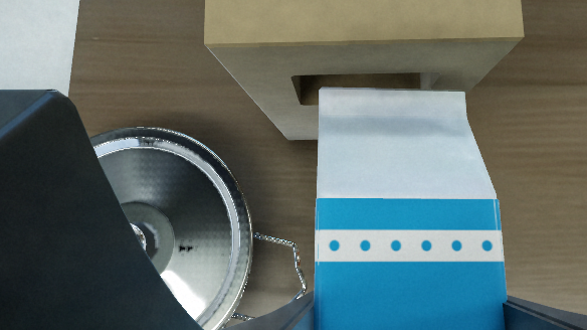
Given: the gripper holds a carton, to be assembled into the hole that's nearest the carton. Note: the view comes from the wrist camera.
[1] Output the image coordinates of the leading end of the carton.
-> (392, 88)
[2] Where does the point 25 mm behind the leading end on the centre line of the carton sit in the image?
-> (395, 184)
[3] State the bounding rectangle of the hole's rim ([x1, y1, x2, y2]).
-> [287, 71, 442, 105]
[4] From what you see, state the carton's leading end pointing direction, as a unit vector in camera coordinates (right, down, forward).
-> [-0.01, -0.96, 0.26]
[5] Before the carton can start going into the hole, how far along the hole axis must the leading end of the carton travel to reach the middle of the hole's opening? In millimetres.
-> 3.8 mm
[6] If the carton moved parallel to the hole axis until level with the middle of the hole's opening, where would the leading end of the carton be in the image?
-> (391, 74)
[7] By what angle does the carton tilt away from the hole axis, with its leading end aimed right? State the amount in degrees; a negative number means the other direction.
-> +1
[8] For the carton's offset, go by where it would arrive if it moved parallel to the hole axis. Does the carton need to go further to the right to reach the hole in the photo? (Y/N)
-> N
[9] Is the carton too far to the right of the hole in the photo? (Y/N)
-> Y
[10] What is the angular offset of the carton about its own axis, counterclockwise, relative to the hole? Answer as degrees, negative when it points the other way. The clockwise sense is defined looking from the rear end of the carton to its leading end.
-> -3
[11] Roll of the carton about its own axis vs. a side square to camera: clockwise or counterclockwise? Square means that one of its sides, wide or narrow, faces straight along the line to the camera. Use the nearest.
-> clockwise
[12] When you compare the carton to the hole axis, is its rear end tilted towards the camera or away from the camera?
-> towards
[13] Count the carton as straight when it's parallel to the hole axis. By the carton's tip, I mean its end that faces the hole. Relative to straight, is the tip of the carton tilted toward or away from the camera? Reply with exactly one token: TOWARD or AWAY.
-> AWAY
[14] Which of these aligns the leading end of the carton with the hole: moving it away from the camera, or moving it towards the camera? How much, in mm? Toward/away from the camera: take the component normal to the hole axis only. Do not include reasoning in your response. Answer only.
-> 17.8 mm away
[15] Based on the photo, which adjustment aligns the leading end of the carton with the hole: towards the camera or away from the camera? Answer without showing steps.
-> away
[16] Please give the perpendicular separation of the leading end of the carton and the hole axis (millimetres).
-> 19.6
